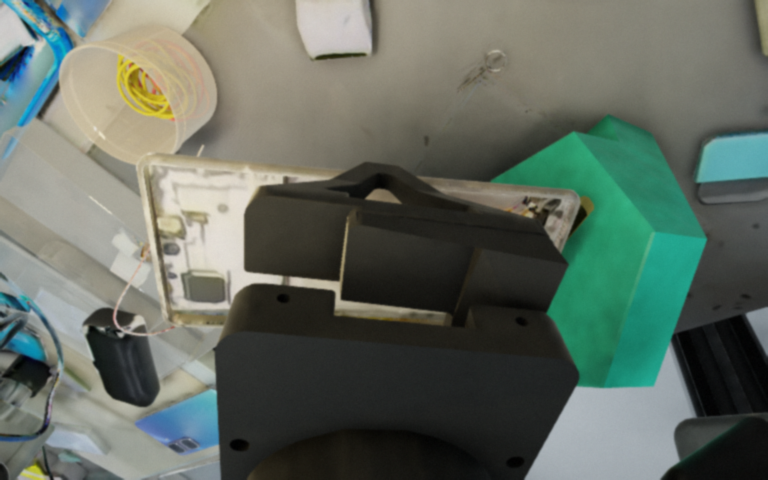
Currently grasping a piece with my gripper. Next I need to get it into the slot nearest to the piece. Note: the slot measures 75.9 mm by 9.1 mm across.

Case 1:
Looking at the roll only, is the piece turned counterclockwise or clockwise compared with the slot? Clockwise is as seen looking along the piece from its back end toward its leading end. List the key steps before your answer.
Across its leading end, its midline runs from [528, 328] to [581, 195]
Matched to the slot, that would run from [523, 316] to [589, 207]
So it's rolled about 13° counterclockwise
=> Counterclockwise

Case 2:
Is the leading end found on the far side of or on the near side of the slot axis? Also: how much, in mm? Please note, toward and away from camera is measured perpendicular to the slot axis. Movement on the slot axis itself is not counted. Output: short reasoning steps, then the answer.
Leading end at [552, 268], slot at [535, 264]
Gap along the axis ≈ 8.6 mm
Pushed straight in, it lands at [567, 269]
Its miss has a component of 32.6 px to the near side
Scale that way ≈ 1.53 px/mm
Offset = 32.6 / 1.53 = 21.3 mm
=> 21.3 mm to the near side

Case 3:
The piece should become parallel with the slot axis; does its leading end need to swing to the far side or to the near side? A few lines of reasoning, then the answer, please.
If it were straight, the piece would be seen about 48° from end-on
It's seen about 61° from end-on
Its back end leans 61 - 48 = 13° to the far side, so its leading end points to the near side
=> Far side
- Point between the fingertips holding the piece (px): [367, 253]
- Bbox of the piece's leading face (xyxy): [527, 195, 581, 329]
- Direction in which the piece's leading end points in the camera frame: [0.99, 0.06, 0.15]
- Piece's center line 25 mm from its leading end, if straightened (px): [504, 264]
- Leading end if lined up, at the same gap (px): [520, 263]
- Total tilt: 13°
